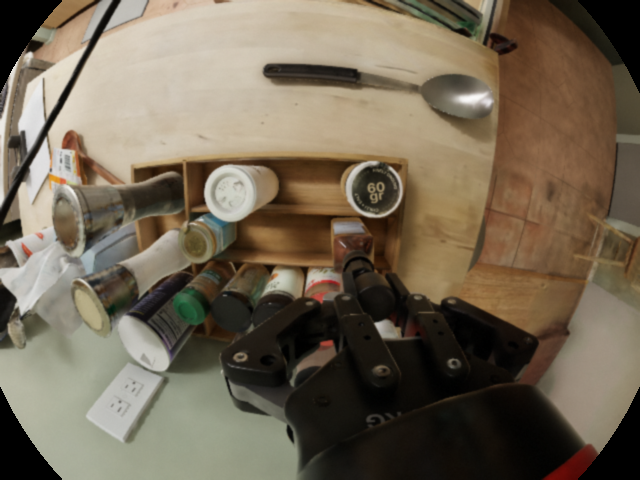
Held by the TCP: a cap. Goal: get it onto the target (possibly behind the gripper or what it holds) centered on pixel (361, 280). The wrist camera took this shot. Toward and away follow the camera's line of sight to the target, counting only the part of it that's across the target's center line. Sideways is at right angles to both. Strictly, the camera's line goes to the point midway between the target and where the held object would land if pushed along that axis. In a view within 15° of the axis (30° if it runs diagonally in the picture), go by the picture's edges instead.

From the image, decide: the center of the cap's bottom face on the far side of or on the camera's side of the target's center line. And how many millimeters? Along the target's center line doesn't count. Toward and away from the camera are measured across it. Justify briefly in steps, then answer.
Leading end at (369, 289), target at (361, 280)
Gap along the axis ≈ 21.4 mm
Pushed straight on, it lands at (364, 276)
Its miss has a component of 2.6 px towards the camera
Scale that way ≈ 1.19 px/mm
Offset = 2.6 / 1.19 = 2.2 mm
Answer: Camera's side, 2.2 mm
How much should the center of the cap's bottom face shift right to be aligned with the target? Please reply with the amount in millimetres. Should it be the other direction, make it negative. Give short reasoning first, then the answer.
Leading end at (369, 289), target at (361, 280)
Gap along the axis ≈ 21.4 mm
Pushed straight on, it lands at (364, 276)
Its miss has a component of 4.6 px right
Scale that way ≈ 1.34 px/mm
Offset = 4.6 / 1.34 = 3.4 mm
Answer: -3.4
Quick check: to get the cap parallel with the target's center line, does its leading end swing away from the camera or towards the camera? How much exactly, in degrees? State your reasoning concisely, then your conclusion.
Leading end at (369, 289)
20 mm back along its center line: (375, 305)
If it were straight, that would be at (375, 305)
The difference has a component of 0.2 px towards the camera
At about 1.38 px/mm, that's 0.2 / 1.38 = 0.1 mm
Its rear end leans asin(0.1 / 20) = 0° that way
Answer: 0°
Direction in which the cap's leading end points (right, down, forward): [0.02, -0.27, 0.96]
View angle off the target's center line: 27°
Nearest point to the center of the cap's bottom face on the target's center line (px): (365, 294)
